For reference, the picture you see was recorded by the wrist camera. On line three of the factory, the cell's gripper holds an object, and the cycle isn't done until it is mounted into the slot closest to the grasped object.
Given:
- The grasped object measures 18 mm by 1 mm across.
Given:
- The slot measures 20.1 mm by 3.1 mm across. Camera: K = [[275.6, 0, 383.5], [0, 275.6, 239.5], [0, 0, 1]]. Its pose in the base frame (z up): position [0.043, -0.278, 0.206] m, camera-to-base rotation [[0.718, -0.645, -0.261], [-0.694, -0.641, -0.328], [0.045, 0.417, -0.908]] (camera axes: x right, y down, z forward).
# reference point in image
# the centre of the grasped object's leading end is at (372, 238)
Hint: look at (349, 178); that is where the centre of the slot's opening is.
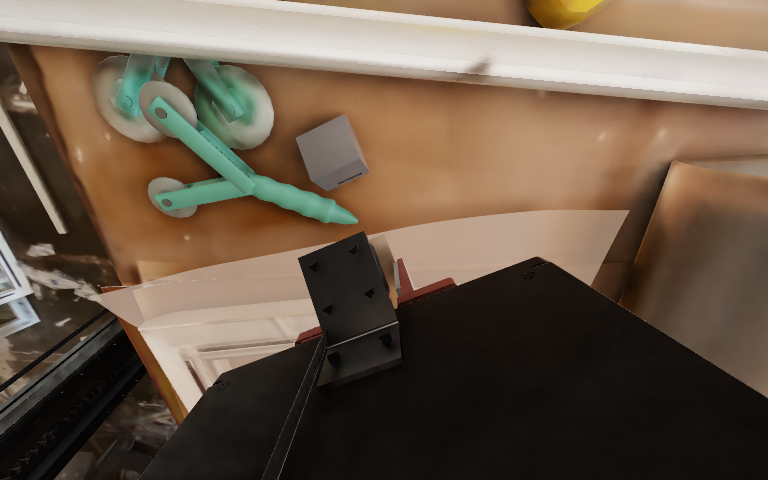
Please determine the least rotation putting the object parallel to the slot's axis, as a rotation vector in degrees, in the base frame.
[0, 0, 0]
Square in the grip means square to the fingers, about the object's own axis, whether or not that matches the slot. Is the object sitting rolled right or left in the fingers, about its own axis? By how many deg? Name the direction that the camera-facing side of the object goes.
Right, 5°
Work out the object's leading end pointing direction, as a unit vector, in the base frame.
[0.30, 0.80, -0.52]
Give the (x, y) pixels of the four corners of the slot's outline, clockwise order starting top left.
(336, 183), (361, 172), (362, 173), (337, 184)
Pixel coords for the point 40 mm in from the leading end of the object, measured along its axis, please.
(392, 290)
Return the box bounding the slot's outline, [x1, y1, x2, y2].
[336, 172, 362, 184]
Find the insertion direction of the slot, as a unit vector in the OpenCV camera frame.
[-0.36, -0.92, 0.14]
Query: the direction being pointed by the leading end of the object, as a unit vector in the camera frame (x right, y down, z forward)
[-0.36, -0.92, 0.14]
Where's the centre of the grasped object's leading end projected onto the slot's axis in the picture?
(371, 237)
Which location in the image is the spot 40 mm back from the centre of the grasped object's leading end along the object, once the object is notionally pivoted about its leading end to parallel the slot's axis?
(392, 290)
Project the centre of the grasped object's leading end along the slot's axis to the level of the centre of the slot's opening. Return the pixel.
(350, 180)
